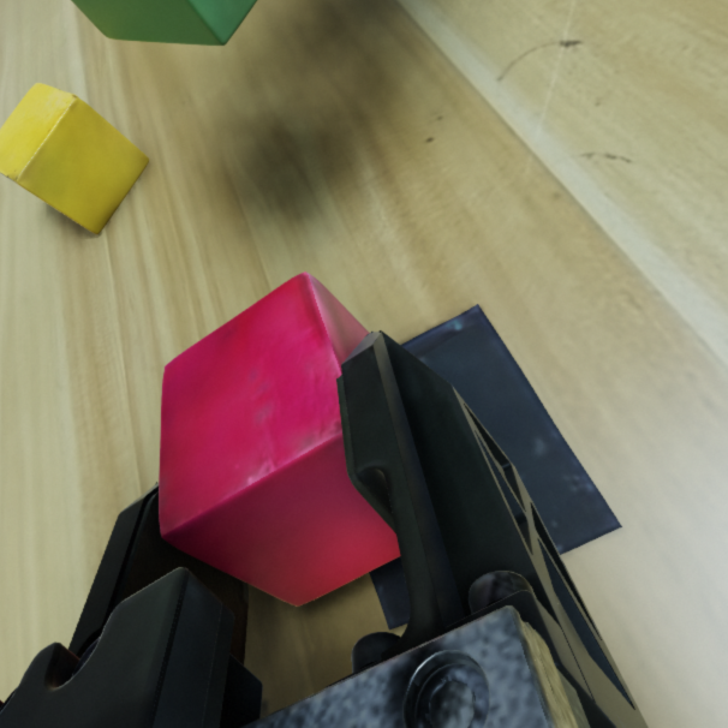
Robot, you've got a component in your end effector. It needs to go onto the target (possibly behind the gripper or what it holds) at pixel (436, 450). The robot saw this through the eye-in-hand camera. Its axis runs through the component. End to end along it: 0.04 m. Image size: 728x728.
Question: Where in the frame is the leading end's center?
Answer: (356,478)

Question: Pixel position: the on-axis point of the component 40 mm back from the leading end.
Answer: (241,387)

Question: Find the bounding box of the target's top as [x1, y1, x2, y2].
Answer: [305, 298, 624, 632]

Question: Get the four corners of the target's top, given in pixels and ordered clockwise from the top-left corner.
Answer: (305,396), (476,298), (624,528), (389,632)

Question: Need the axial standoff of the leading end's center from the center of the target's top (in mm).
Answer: 8 mm

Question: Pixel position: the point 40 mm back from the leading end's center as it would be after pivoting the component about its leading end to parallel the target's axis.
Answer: (257,436)

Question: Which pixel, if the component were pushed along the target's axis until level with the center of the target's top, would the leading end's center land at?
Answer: (371,485)

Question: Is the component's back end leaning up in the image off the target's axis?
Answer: Yes

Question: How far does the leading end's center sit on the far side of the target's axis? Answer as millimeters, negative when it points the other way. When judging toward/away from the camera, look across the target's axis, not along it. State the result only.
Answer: 10

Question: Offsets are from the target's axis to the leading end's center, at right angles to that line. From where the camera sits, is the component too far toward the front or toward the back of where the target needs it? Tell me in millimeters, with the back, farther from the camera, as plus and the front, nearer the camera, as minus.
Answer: +10 mm

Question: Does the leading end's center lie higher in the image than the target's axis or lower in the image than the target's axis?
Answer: Lower

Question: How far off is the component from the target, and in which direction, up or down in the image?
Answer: 13 mm down

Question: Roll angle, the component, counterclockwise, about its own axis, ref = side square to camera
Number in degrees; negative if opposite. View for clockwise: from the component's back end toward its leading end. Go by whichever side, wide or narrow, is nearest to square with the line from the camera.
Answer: -31.2

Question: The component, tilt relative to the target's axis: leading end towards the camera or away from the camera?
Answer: Towards
